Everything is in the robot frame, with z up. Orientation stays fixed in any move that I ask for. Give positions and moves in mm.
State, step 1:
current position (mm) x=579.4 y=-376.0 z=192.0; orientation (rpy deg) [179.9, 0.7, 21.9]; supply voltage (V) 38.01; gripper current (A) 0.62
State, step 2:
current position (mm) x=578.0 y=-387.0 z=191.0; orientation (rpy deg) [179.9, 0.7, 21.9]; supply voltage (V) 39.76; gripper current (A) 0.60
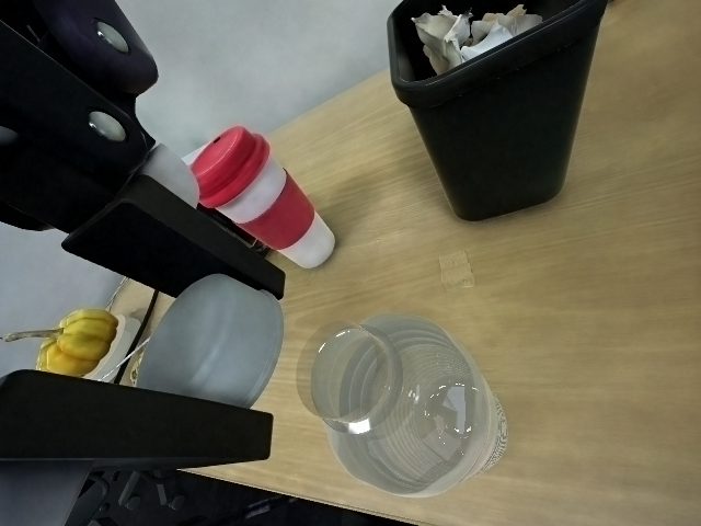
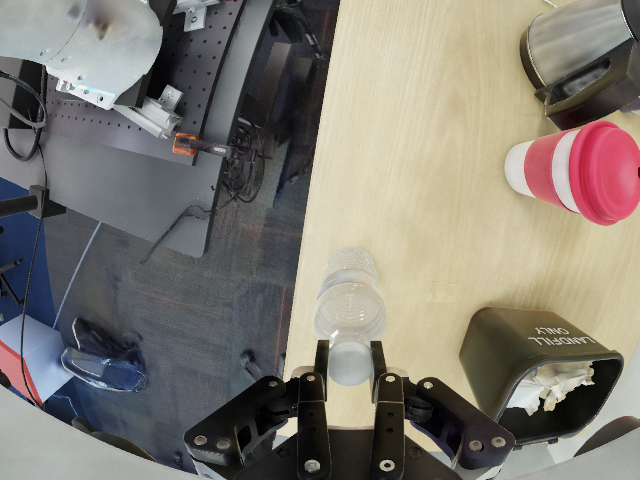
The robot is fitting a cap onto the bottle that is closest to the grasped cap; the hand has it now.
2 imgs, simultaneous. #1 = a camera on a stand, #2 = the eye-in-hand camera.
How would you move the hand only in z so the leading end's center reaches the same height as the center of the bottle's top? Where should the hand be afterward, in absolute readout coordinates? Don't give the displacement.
x=578.0 y=-387.0 z=160.0
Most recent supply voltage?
39.76 V
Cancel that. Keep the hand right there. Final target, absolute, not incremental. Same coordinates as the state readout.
x=578.0 y=-387.0 z=191.0
